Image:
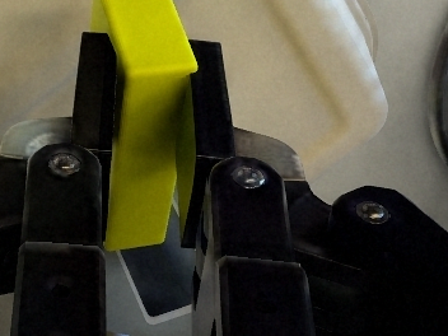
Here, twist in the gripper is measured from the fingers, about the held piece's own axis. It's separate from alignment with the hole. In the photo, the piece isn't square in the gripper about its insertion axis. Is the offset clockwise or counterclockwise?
Counterclockwise

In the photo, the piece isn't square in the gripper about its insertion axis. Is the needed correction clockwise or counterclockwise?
Clockwise

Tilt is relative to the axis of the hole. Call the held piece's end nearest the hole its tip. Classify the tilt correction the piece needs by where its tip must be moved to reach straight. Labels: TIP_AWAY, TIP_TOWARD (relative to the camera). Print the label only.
TIP_AWAY

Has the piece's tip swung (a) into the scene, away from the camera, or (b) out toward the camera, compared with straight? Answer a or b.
b

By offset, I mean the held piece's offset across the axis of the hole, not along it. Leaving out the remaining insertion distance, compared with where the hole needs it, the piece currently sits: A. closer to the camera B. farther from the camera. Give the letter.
B

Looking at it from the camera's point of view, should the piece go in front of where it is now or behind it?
front

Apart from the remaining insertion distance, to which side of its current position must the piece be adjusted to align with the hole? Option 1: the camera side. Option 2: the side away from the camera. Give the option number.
1

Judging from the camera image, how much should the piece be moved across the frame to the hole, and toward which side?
9.8 mm toward the right

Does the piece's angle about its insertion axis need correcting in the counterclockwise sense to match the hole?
Yes.

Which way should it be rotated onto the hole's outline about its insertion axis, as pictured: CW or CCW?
CCW
